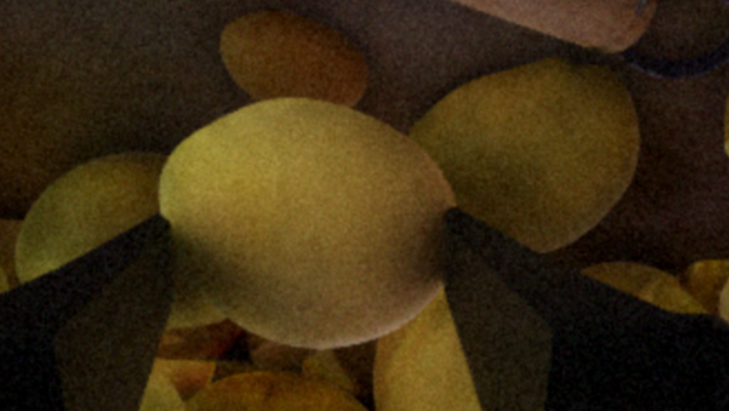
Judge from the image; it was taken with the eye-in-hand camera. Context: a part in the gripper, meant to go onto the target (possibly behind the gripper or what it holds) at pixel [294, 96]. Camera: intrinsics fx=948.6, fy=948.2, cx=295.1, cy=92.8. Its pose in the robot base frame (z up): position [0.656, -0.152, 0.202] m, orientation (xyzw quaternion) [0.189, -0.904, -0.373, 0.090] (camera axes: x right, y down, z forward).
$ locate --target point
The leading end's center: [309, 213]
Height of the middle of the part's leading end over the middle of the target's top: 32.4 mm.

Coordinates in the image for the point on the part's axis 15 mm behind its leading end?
[311, 260]
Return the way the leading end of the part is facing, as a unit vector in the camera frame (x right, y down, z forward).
[-0.01, -0.57, 0.82]
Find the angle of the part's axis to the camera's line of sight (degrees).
42°
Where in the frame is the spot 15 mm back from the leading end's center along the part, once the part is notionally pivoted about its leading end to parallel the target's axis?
[312, 268]
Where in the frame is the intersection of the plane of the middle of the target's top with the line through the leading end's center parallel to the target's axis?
[305, 111]
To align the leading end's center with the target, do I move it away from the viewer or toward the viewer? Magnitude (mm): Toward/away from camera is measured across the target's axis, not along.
Toward, 5.5 mm
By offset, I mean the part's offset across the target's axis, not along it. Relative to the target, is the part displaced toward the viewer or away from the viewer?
Away from the viewer
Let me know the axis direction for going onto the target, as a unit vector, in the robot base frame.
[0.00, 0.00, -1.00]
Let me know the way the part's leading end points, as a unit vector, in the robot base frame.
[-0.08, 0.17, -0.98]
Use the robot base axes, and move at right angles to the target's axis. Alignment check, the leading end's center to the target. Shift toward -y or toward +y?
-y
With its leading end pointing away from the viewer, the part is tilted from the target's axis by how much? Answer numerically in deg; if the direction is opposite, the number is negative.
11
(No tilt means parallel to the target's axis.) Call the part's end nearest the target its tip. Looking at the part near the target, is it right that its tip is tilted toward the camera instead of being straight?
No
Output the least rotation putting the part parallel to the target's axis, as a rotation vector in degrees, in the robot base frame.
[-10, -5, 0]
